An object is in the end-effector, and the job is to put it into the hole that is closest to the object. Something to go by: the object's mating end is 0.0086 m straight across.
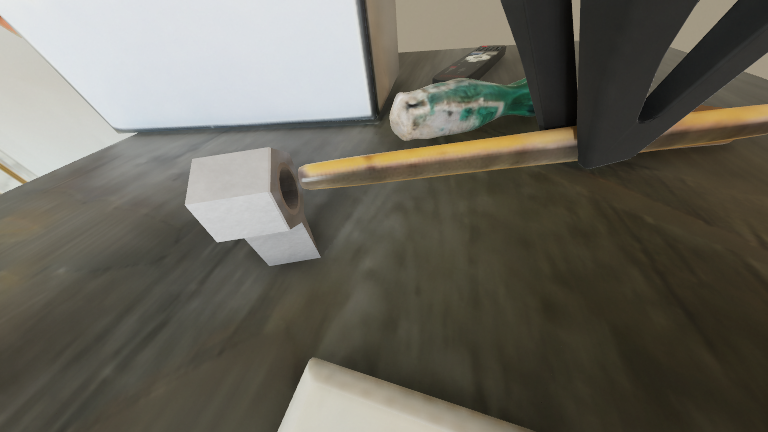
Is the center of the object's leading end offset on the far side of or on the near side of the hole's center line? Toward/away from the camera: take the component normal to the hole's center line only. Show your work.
Leading end at (301, 178), hole at (289, 188)
Gap along the axis ≈ 6.5 mm
Pushed straight in, it lands at (280, 181)
Its miss has a component of 7.4 px to the near side
Scale that way ≈ 1.22 px/mm
Offset = 7.4 / 1.22 = 6.1 mm
=> near side

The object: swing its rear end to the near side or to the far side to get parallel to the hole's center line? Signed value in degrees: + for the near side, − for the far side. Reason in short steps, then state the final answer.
Leading end at (301, 178)
50 mm back along its center line: (462, 157)
If it were straight, that would be at (463, 152)
The difference has a component of 1.2 px to the far side
At about 1.32 px/mm, that's 1.2 / 1.32 = 0.9 mm
Its rear end leans asin(0.9 / 50) = 1° that way, so its leading end points to the near side
=> 1
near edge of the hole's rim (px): (280, 190)
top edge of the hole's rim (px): (284, 166)
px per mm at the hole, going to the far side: 1.1
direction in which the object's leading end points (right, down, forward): [-0.99, 0.13, -0.05]
